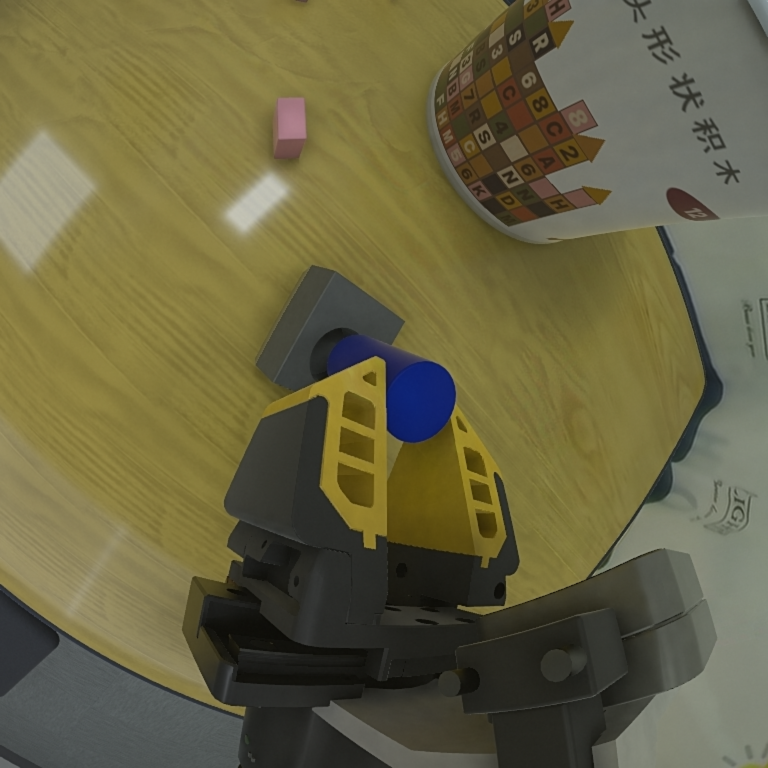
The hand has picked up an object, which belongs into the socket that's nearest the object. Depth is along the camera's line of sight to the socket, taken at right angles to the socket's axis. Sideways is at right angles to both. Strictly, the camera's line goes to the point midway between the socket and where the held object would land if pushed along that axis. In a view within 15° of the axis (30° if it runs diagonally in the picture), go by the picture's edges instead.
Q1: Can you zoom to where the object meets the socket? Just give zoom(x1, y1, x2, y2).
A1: zoom(270, 230, 520, 480)
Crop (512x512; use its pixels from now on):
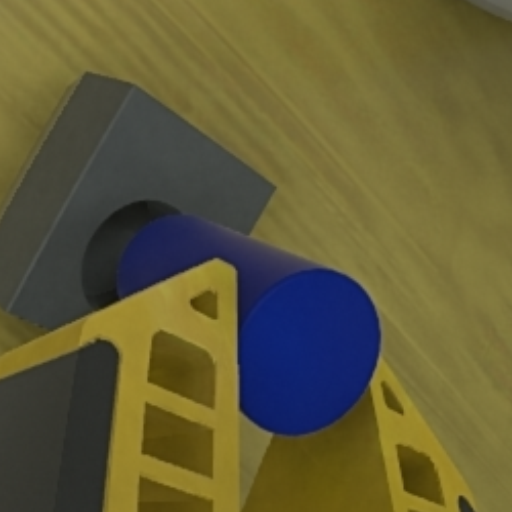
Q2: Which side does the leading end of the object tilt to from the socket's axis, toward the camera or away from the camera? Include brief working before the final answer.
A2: If it were straight, the object would be seen about 39° from end-on
It's seen about 26° from end-on
Its rear end leans 39 - 26 = 13° toward the camera, so its leading end points away from the camera
Answer: away
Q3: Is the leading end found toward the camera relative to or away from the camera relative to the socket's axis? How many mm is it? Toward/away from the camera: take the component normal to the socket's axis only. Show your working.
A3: Leading end at (176, 276), socket at (140, 264)
Gap along the axis ≈ 13.6 mm
Pushed straight in, it lands at (145, 257)
Its miss has a component of 0.2 px away from the camera
Scale that way ≈ 3.39 px/mm
Offset = 0.2 / 3.39 = 0.1 mm
Answer: 0.1 mm away
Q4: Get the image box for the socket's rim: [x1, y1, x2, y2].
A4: [81, 200, 195, 325]
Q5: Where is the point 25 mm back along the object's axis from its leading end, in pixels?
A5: (223, 304)
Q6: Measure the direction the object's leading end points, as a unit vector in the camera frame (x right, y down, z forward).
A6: [-0.44, -0.26, 0.86]
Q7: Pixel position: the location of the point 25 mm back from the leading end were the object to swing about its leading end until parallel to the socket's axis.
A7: (243, 317)
